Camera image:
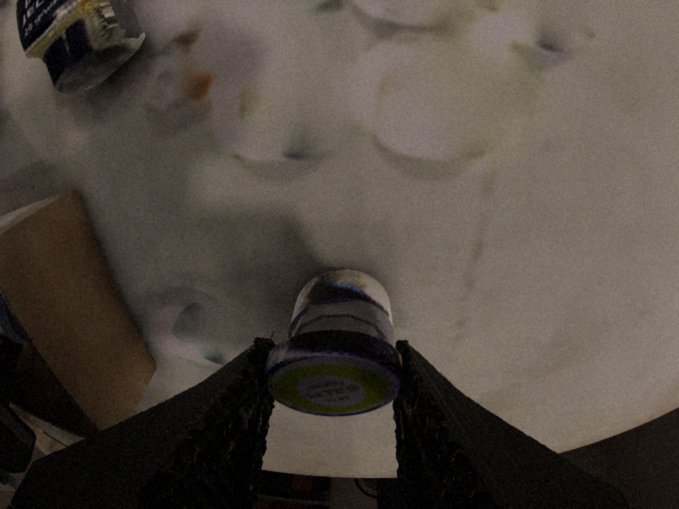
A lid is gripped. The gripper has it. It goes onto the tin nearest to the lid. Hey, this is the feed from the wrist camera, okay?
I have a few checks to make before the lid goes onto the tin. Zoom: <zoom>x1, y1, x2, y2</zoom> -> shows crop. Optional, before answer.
<zoom>230, 190, 480, 440</zoom>
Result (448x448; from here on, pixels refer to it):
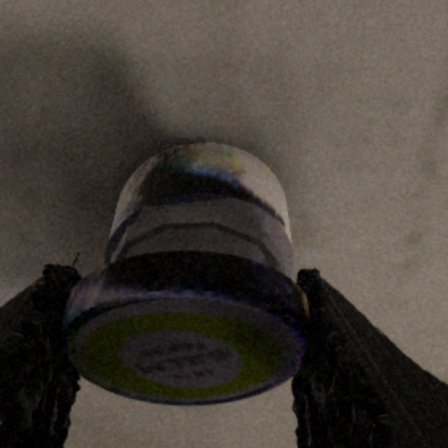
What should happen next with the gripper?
Swing the lid's tail end 8.6° closer to the camera, pivoting on its leading end. Move the lid 1.6 mm right and 9.2 mm farther from the camera. Then guide it straight on.
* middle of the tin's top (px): (196, 288)
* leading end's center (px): (185, 324)
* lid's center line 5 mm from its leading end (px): (184, 350)
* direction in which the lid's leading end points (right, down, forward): [0.02, -0.62, 0.79]
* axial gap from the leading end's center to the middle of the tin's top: 17.0 mm
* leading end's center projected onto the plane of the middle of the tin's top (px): (190, 255)
